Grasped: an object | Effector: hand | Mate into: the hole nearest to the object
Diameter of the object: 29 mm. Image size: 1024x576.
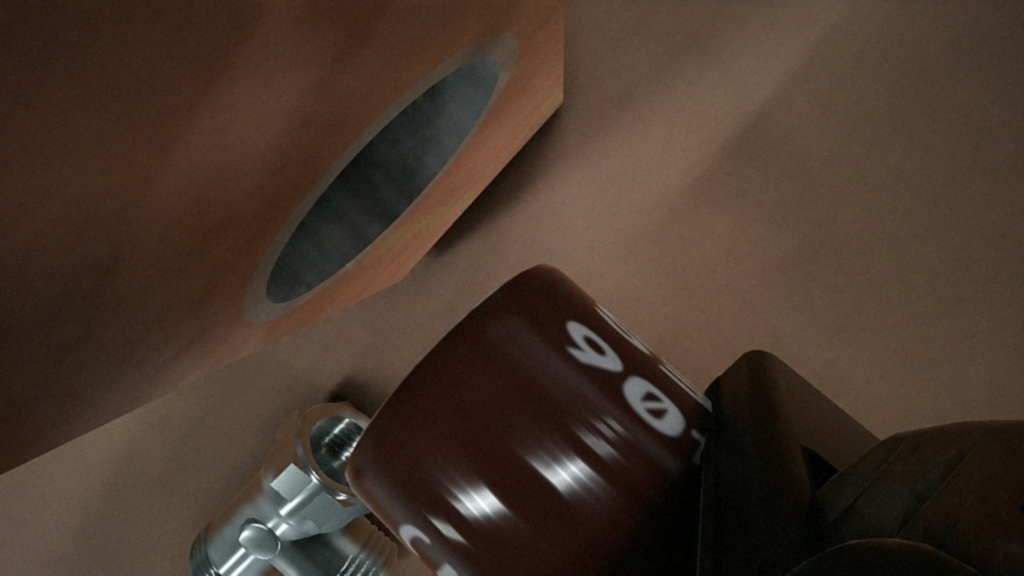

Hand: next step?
Tilt the object's tail end 13° away from the camera, pivoting on its leading end. Shift the object 8.8 mm up in the image and 4.0 mm towards the camera. Then guide it straight in.
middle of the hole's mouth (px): [390, 186]
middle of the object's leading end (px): [451, 367]
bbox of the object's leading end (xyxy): [339, 257, 548, 477]
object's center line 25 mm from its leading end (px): [644, 551]
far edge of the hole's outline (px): [403, 211]
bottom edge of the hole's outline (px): [276, 303]
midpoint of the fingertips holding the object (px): [708, 534]
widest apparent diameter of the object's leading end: 300 px
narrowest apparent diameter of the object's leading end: 52 px
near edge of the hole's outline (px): [367, 143]
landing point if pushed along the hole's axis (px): [332, 257]
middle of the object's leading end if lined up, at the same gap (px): [514, 302]
